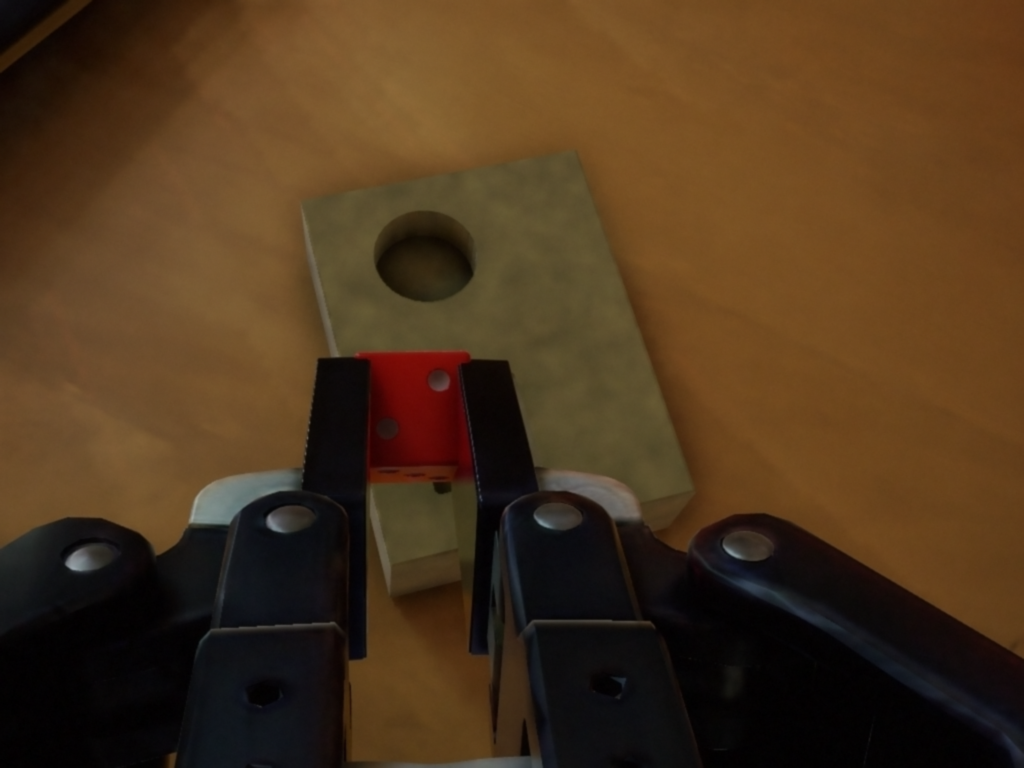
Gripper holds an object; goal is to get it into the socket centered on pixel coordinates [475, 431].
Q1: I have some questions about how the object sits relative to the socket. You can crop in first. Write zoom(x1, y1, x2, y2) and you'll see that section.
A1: zoom(160, 290, 630, 760)
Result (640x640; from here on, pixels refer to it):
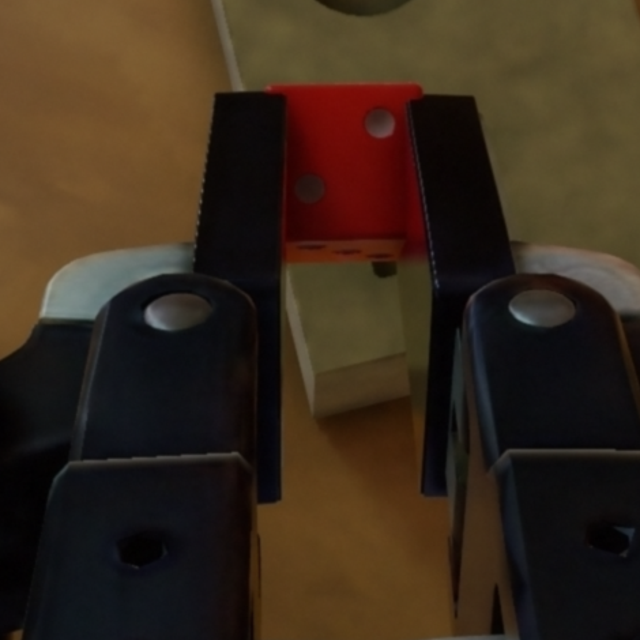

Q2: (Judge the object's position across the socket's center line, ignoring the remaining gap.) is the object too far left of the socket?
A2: yes

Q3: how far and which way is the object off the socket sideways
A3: 9.9 mm left

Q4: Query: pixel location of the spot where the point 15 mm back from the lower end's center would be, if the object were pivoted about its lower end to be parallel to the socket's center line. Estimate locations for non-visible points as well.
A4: [347, 135]

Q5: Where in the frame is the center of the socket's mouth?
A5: [429, 192]

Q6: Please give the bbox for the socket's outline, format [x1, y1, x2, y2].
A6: [338, 109, 522, 279]

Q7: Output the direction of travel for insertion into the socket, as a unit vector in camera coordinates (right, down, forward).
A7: [-0.10, 0.39, 0.92]

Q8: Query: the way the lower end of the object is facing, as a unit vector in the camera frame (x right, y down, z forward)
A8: [-0.09, 0.23, 0.97]

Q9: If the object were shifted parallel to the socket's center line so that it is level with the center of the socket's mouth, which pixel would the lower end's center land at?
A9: [337, 280]

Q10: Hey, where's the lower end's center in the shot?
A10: [343, 190]

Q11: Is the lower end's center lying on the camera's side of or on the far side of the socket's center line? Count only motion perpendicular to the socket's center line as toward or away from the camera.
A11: Camera's side

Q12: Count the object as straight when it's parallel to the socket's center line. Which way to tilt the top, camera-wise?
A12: Away from the camera.

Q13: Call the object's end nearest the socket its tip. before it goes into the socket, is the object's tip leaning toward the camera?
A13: no

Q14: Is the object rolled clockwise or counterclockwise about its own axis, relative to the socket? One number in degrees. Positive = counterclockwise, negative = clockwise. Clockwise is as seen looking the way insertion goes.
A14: -12.6
